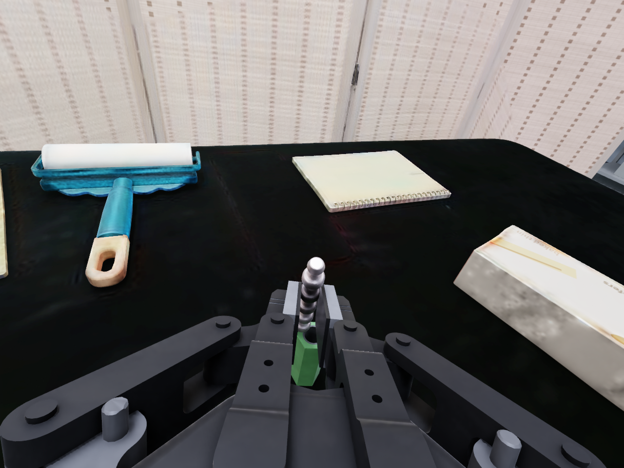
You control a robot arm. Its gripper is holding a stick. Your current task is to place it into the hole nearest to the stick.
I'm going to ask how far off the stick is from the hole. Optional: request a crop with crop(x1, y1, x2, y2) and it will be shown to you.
crop(250, 250, 350, 350)
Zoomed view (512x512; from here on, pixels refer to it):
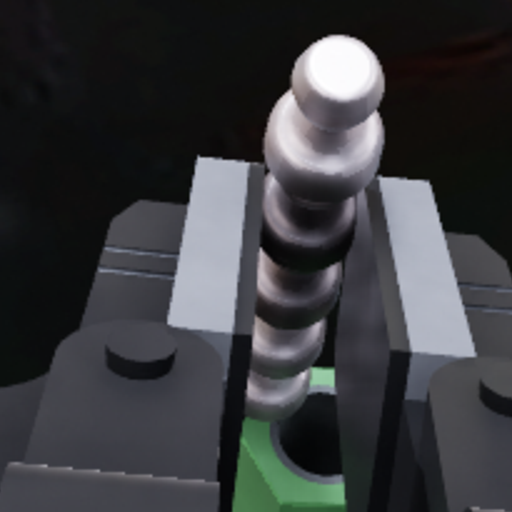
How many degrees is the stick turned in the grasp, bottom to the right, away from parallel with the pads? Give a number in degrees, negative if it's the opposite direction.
0
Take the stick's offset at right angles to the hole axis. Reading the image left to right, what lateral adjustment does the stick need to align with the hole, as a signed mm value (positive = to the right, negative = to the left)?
+8 mm
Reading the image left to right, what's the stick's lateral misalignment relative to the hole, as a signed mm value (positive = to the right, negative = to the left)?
-8 mm
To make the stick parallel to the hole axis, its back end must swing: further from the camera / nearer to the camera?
Further
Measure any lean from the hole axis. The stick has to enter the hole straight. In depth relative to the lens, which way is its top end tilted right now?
Toward the lens
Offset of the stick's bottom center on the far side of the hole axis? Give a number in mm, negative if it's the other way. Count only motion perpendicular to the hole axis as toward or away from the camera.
3
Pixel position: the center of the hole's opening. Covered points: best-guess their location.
[324, 433]
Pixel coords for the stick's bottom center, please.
[267, 380]
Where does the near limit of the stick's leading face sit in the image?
[257, 422]
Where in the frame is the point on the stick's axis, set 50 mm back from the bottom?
[307, 212]
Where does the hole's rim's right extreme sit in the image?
[370, 443]
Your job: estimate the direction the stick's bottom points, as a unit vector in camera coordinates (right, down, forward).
[-0.11, 0.58, 0.81]
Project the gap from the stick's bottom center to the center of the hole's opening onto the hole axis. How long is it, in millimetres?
3 mm
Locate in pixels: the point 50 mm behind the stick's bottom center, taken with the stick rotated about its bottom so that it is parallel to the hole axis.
[318, 104]
